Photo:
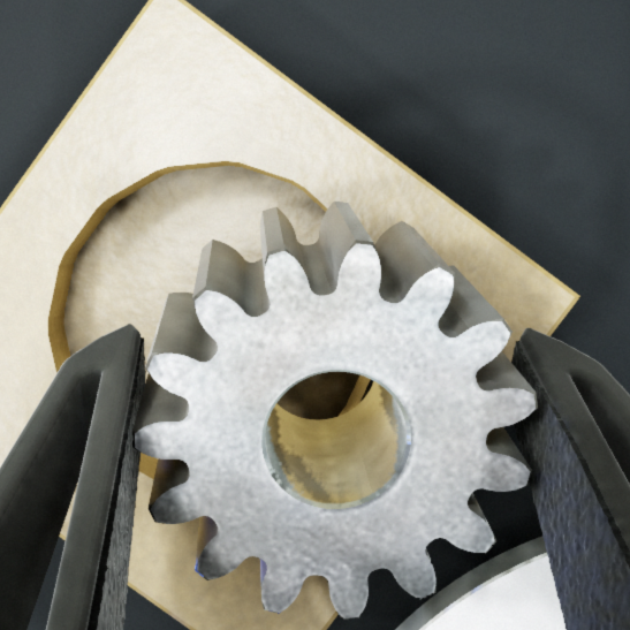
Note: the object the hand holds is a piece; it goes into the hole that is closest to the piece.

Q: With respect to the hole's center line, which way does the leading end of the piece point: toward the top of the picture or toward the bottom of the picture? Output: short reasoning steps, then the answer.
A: Leading end at (318, 364)
20 mm back along its center line: (332, 422)
If it were straight, that would be at (327, 390)
The difference has a component of 32.9 px toward the bottom of the picture
At about 9.14 px/mm, that's 32.9 / 9.14 = 3.6 mm
Its back end leans asin(3.6 / 20) = 10° that way, so its leading end points toward the top of the picture
Final answer: Up

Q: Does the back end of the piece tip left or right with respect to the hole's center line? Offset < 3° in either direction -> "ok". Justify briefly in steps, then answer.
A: Leading end at (318, 364)
20 mm back along its center line: (332, 422)
If it were straight, that would be at (327, 390)
The difference has a component of 4.7 px right
At about 9.24 px/mm, that's 4.7 / 9.24 = 0.5 mm
Its back end leans asin(0.5 / 20) = 1° that way, so its leading end points left
Final answer: ok

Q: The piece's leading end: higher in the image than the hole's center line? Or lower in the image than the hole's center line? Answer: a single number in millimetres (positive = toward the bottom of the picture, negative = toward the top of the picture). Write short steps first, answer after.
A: Leading end at (318, 364), hole at (214, 328)
Gap along the axis ≈ 6.2 mm
Pushed straight in, it lands at (316, 358)
Its miss has a component of 29.8 px toward the bottom of the picture
Scale that way ≈ 7.42 px/mm
Offset = 29.8 / 7.42 = 4.0 mm
Final answer: 4.0

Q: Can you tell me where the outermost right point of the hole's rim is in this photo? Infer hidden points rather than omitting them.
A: (380, 328)

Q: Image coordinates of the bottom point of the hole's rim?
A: (214, 491)

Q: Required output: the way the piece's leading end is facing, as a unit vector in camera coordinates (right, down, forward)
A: [-0.03, -0.25, 0.97]

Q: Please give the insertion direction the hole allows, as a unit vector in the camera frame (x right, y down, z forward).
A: [0.00, -0.07, 1.00]

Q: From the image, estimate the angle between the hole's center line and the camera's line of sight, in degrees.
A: 7

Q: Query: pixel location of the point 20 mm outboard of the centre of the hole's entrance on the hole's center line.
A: (204, 346)

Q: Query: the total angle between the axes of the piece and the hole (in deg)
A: 10

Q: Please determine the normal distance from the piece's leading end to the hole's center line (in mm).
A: 14.3
